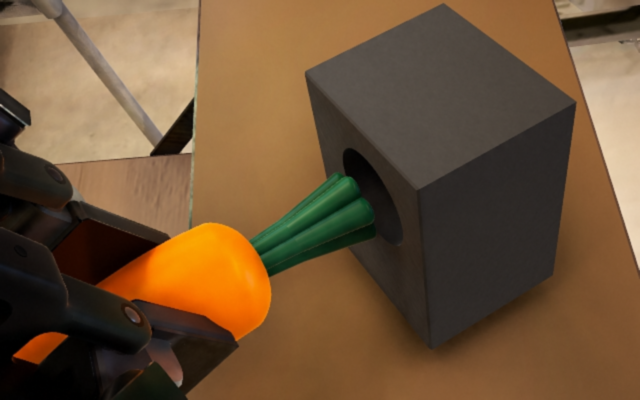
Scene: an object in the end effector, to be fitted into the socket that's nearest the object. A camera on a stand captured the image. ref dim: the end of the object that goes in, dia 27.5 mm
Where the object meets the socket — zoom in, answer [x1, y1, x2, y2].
[130, 50, 480, 400]
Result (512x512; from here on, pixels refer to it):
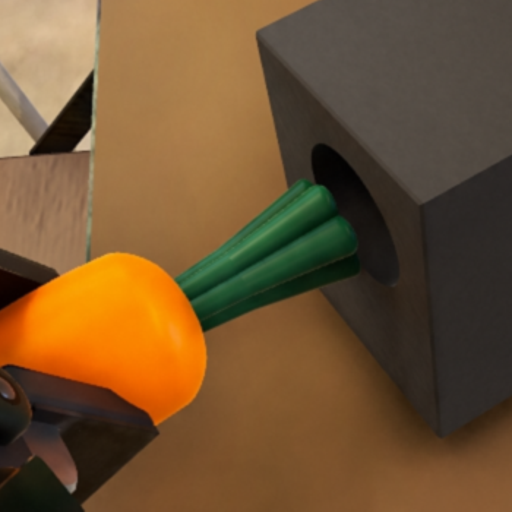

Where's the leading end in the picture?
[337, 222]

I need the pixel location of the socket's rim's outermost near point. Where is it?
[376, 203]

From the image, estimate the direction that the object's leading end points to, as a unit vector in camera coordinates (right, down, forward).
[0.85, -0.47, 0.24]

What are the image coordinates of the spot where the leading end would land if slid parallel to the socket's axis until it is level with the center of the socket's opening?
[355, 212]

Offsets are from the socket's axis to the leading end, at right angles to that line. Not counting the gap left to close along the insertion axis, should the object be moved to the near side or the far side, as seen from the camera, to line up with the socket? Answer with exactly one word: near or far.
far

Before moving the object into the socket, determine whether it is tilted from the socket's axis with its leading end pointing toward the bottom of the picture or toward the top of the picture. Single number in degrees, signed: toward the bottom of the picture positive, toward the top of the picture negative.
-1

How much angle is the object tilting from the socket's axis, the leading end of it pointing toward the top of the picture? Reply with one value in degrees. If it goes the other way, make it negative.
1

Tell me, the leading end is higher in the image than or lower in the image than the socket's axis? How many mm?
0 mm
